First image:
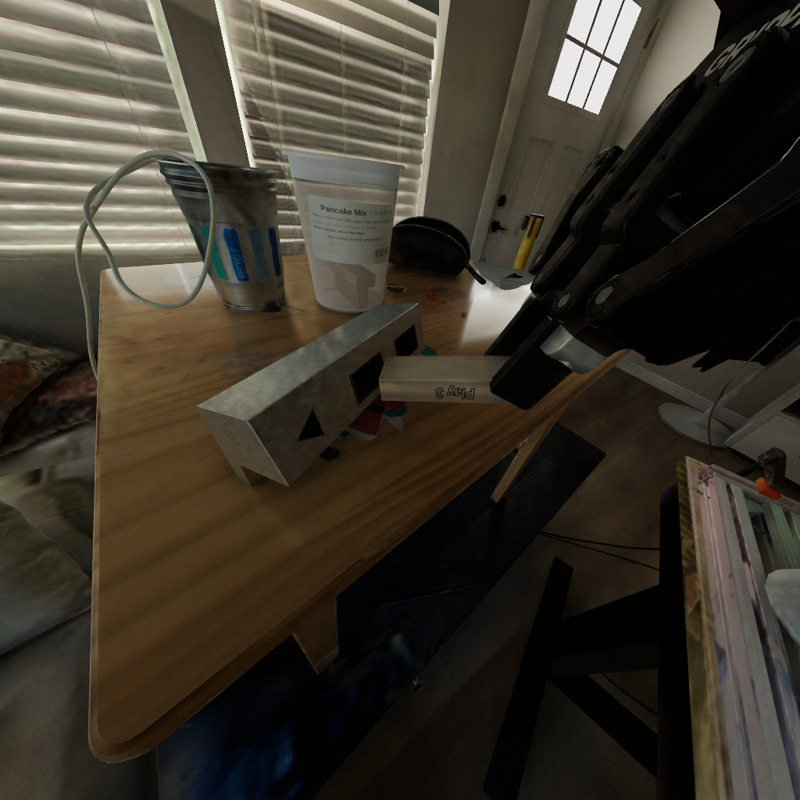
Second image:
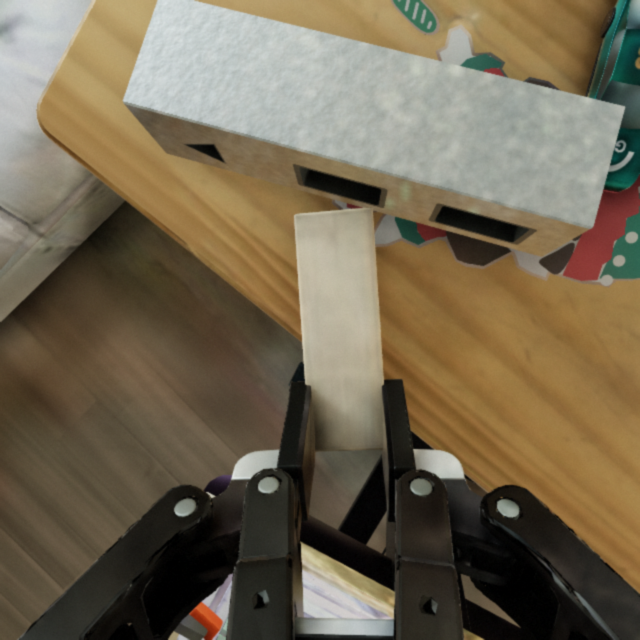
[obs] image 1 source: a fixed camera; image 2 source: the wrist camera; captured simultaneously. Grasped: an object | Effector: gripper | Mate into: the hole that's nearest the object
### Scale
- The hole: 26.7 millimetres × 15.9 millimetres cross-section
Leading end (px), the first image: (384, 377)
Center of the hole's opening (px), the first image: (369, 377)
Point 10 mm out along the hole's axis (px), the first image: (384, 378)
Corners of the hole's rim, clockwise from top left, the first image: (351, 376), (379, 353), (385, 377), (359, 401)
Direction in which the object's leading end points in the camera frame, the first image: [-0.99, -0.02, 0.16]
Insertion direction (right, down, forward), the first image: [-0.86, -0.13, 0.49]
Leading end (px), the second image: (334, 214)
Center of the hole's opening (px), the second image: (340, 187)
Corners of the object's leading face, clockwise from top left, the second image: (293, 213), (372, 206), (372, 215), (300, 221)
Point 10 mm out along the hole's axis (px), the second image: (331, 215)
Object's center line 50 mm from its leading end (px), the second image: (344, 368)
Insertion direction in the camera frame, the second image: [0.29, -0.95, 0.07]
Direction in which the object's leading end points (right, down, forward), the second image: [-0.07, -1.00, -0.01]
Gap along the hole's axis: 9.3 mm
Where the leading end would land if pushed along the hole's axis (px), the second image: (342, 187)
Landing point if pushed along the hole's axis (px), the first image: (370, 376)

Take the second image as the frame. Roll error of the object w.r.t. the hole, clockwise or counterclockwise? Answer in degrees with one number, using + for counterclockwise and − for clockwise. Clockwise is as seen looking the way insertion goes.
2

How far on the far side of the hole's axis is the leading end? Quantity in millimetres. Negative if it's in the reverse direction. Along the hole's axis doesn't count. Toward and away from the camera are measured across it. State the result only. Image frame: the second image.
-0.3

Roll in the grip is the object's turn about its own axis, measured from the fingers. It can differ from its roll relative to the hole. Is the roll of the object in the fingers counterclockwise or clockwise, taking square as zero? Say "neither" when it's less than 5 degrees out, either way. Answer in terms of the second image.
neither

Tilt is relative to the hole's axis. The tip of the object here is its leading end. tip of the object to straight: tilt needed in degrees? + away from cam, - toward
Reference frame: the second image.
+4°

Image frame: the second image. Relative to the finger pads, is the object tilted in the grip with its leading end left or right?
Left

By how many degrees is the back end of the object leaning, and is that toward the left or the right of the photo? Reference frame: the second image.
21°, toward the right.

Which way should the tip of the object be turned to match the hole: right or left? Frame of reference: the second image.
Right

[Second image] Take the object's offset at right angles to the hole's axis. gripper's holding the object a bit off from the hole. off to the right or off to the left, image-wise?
to the right

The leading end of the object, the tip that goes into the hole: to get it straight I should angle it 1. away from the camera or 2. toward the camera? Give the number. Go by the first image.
1

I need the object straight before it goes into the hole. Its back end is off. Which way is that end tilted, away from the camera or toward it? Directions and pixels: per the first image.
Away from the camera.
